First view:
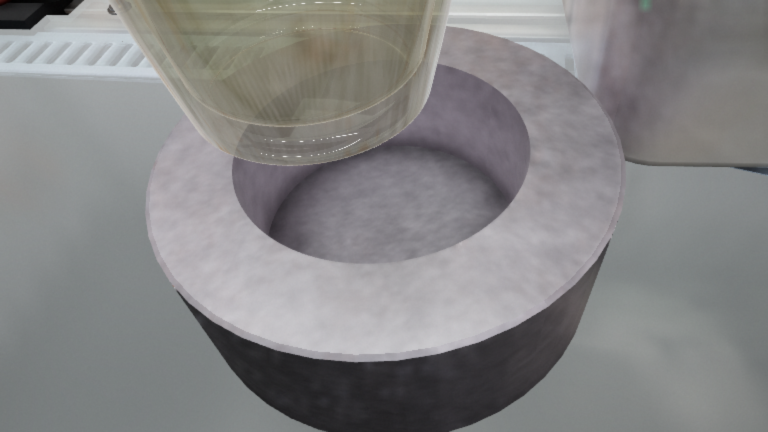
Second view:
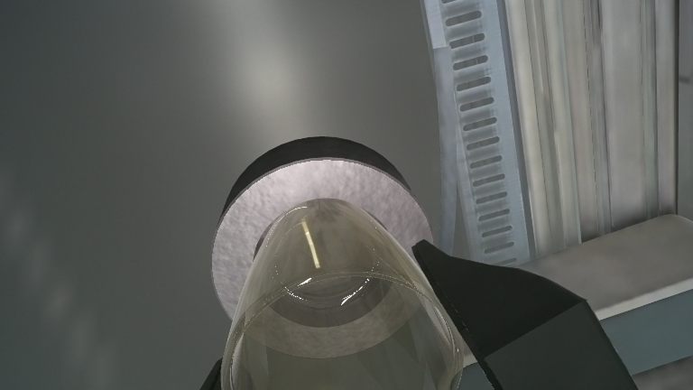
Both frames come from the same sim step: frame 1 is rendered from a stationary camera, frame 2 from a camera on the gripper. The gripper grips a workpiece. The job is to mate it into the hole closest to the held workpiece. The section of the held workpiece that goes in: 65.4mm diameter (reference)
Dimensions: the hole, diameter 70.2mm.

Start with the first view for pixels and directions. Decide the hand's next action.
Move the workpiece 1.29 cm right and 0.72 cm closer to the camera. Then slide it straight in.
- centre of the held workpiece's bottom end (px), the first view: (311, 86)
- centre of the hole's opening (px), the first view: (378, 143)
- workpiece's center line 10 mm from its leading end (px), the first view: (304, 47)
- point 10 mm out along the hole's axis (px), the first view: (374, 109)
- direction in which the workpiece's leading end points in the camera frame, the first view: [0.06, 0.66, 0.75]
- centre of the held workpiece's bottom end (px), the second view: (324, 252)
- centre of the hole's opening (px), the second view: (325, 266)
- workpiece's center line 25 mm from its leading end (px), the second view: (328, 282)
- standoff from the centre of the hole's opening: 1.38 cm
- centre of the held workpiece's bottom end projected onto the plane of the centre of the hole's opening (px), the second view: (322, 239)
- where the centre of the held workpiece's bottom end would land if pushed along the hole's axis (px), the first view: (322, 133)
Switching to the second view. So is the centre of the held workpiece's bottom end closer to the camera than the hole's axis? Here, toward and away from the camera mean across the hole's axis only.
yes
